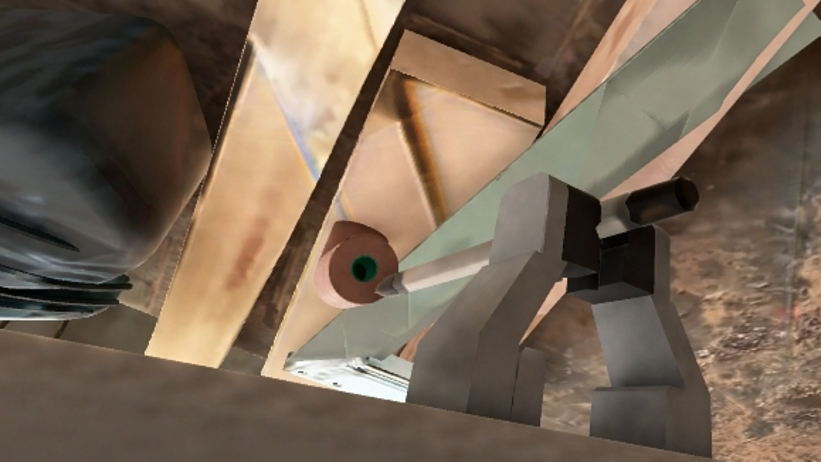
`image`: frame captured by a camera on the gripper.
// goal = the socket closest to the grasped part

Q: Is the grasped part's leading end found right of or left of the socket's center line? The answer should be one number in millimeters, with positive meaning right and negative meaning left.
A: 4.0
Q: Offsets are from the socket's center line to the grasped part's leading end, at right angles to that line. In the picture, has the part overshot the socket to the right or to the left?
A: It has overshot to the right.
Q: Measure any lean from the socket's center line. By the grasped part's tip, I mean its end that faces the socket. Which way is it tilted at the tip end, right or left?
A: left
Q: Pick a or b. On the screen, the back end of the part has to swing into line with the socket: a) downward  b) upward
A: a
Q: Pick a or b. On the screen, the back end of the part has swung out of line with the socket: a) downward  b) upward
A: b
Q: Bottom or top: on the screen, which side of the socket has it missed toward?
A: bottom
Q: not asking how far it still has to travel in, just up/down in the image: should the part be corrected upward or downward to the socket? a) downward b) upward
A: b
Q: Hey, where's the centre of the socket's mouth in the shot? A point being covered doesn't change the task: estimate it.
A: (364, 268)
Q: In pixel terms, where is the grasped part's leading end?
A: (374, 291)
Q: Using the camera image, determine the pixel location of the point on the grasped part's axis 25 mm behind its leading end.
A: (403, 282)
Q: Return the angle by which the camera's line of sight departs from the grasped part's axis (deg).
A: 23
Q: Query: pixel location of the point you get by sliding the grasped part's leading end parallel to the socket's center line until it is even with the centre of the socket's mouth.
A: (373, 291)
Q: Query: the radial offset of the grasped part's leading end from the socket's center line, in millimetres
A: 9.4
